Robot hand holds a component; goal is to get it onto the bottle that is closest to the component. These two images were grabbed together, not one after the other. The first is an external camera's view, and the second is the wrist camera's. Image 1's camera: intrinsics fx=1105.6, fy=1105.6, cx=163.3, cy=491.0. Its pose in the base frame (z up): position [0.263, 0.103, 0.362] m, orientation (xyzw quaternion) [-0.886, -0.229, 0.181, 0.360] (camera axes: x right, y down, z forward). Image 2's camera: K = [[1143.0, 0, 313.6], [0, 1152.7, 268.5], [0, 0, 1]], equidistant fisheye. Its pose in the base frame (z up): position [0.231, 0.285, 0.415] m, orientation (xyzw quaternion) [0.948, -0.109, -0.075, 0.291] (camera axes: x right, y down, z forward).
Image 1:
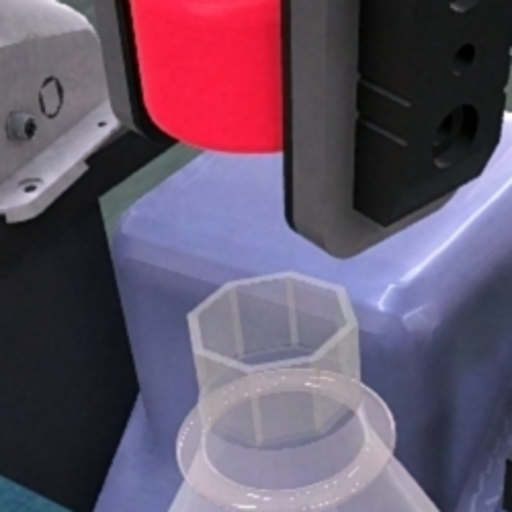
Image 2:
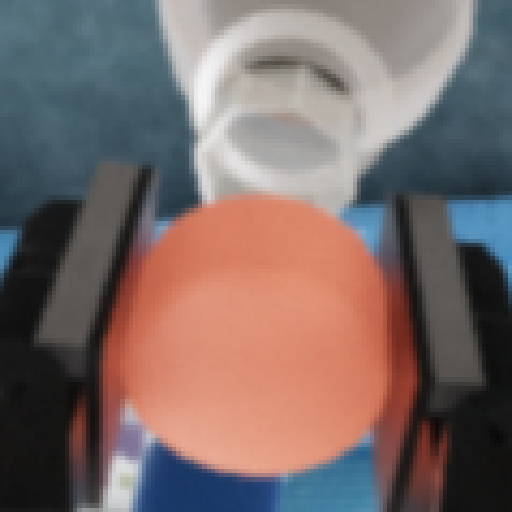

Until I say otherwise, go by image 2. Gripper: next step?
Swing the component's rear end 4° left, pivoting on its leading end. Shift the component 1.5 mm left and 2.3 mm away from the camera. Then guide it straight on.
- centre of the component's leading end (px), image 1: (269, 96)
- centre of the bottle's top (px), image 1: (270, 319)
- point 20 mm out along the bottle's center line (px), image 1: (255, 187)
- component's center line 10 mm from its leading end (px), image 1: (264, 11)
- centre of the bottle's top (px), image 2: (274, 175)
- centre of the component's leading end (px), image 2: (262, 294)
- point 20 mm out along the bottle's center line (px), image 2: (258, 253)
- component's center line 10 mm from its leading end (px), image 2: (257, 347)
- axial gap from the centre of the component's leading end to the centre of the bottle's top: 31.5 mm
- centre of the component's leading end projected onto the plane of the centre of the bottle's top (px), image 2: (287, 163)
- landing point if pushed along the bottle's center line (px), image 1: (290, 316)

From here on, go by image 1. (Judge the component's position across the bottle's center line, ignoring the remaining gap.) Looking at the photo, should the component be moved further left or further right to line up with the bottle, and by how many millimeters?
Further left, 2.8 mm

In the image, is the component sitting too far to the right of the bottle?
Yes
